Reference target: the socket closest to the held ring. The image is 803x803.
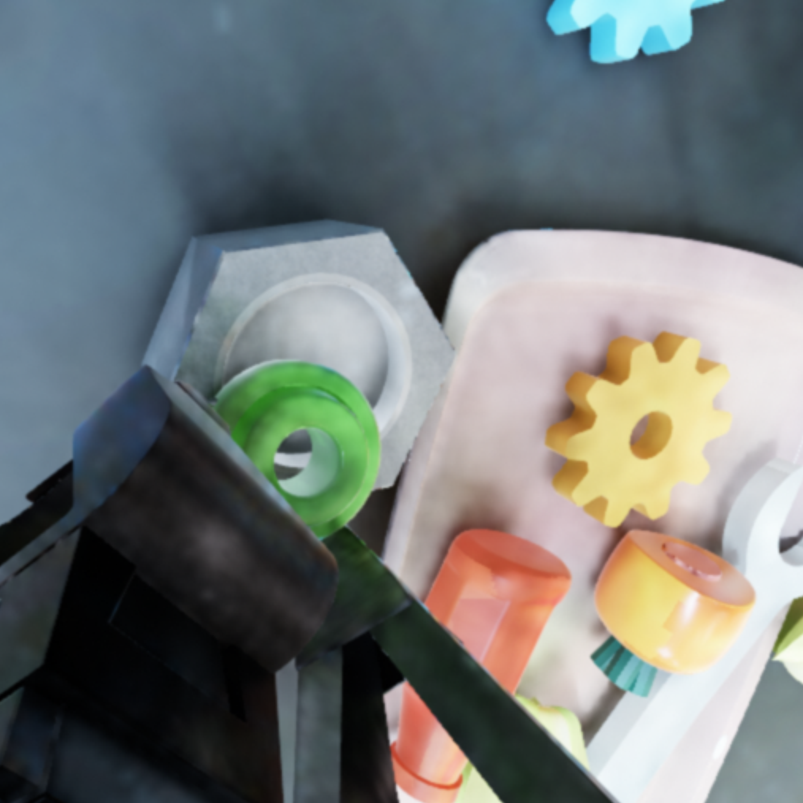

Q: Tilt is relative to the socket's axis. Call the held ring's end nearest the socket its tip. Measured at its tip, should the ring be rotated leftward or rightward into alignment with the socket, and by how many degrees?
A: Rightward, 2.7°

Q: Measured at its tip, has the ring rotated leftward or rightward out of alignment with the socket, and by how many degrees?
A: Leftward, 2.7°

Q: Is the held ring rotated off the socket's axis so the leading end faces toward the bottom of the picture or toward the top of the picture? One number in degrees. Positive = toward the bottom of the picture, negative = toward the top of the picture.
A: 10.0

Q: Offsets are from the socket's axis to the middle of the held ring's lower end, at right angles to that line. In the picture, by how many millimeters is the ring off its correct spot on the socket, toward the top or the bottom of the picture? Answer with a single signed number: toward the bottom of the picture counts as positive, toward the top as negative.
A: +11.0 mm

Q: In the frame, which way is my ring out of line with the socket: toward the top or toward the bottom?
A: bottom

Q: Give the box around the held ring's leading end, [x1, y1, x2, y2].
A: [193, 359, 364, 536]

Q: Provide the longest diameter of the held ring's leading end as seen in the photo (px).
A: 182 px

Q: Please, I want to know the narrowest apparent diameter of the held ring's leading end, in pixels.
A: 167 px

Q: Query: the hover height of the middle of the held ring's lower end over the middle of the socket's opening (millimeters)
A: 8.6 mm

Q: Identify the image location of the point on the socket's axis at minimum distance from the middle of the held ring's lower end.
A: (332, 391)

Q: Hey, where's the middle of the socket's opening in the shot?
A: (316, 379)

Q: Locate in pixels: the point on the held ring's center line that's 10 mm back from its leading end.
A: (301, 460)

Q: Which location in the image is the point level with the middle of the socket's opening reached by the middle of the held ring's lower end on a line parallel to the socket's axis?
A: (269, 435)

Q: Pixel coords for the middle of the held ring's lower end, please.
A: (282, 450)
